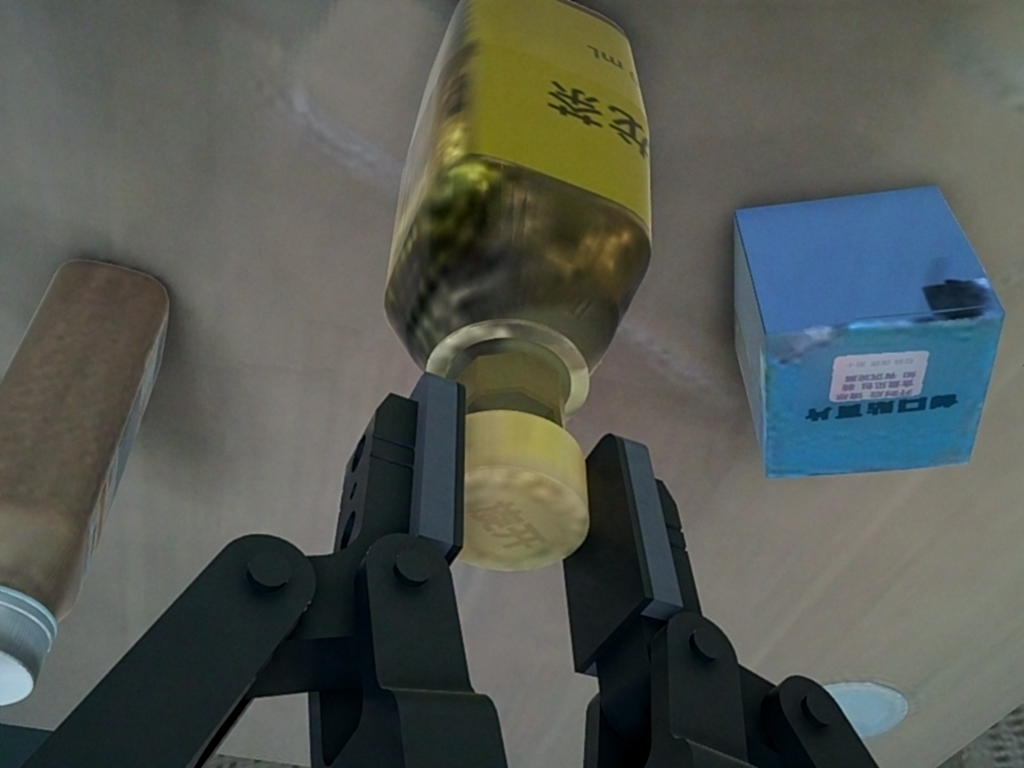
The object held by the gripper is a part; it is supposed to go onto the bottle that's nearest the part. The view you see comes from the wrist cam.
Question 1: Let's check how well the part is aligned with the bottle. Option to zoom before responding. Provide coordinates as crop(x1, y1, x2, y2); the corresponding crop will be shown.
crop(350, 220, 730, 600)
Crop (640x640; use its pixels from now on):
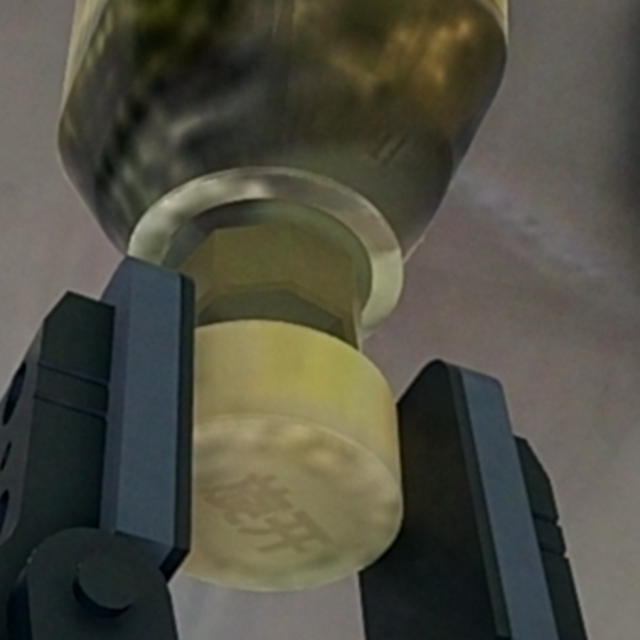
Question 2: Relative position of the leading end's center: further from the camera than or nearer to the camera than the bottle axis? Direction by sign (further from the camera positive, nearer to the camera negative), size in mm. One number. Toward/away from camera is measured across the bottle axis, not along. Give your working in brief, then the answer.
Leading end at (257,407), bottle at (265,349)
Gap along the axis ≈ 22.8 mm
Pushed straight on, it lands at (264,262)
Its miss has a component of 87.0 px nearer to the camera
Scale that way ≈ 5.84 px/mm
Offset = 87.0 / 5.84 = 14.9 mm
Final answer: -14.9
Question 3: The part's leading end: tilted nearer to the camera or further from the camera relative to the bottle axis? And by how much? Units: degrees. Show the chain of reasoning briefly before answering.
If it were straight, the part would be seen about 48° from end-on
It's seen about 50° from end-on
Its back end leans 50 - 48 = 2° further from the camera, so its leading end points nearer to the camera
Final answer: 2 degrees nearer
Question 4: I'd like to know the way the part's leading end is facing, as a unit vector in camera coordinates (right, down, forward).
[0.03, -0.71, 0.70]
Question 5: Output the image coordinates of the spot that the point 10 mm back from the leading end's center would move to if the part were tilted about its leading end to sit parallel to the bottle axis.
(253,480)
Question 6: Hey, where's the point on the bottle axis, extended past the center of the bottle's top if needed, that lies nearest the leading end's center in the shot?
(258,494)
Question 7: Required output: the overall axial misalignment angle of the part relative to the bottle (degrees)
2
